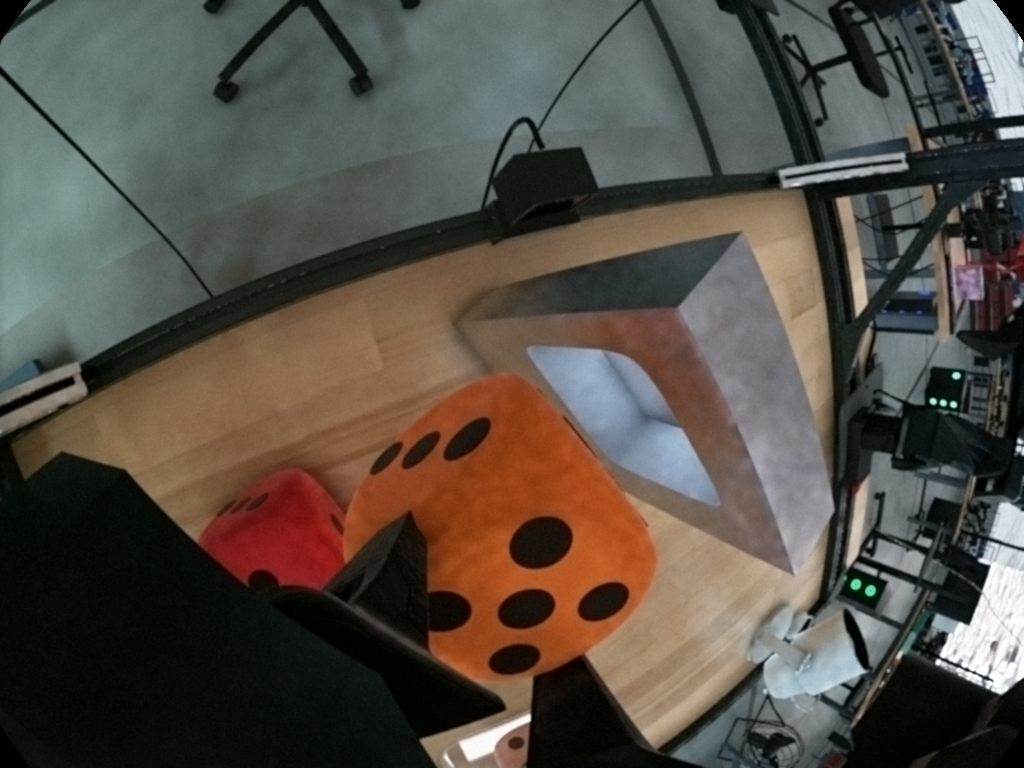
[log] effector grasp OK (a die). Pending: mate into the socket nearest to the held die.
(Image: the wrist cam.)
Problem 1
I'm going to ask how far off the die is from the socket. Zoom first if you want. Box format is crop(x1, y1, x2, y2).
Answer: crop(300, 150, 890, 740)
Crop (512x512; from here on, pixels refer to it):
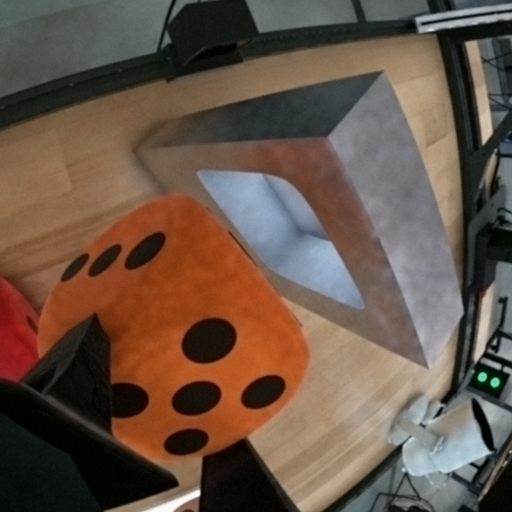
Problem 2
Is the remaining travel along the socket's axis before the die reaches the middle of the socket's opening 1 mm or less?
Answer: No
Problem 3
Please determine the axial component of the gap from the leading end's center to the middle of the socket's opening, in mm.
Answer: 24.1 mm
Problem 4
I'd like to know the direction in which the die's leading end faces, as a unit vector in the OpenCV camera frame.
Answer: [0.78, -0.62, -0.01]
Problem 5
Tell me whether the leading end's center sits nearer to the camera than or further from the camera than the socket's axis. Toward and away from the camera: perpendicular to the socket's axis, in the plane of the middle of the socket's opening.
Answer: Nearer
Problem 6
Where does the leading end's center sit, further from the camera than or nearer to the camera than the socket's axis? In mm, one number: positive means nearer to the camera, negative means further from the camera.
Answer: 26.1
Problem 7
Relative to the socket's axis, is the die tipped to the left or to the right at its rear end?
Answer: Left
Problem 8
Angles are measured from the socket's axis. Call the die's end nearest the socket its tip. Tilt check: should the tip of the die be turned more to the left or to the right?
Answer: left
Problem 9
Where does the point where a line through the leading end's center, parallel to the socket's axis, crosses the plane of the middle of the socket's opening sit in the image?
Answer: (291, 223)
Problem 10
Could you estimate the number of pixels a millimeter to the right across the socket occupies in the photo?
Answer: 2.1
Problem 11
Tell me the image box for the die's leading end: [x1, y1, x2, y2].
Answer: [200, 197, 308, 333]
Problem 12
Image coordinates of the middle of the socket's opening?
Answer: (277, 237)
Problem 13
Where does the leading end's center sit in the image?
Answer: (253, 265)
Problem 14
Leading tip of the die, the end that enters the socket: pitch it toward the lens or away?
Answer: Away
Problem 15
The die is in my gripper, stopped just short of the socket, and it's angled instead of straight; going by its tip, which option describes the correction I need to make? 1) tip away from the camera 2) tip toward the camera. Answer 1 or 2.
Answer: 1
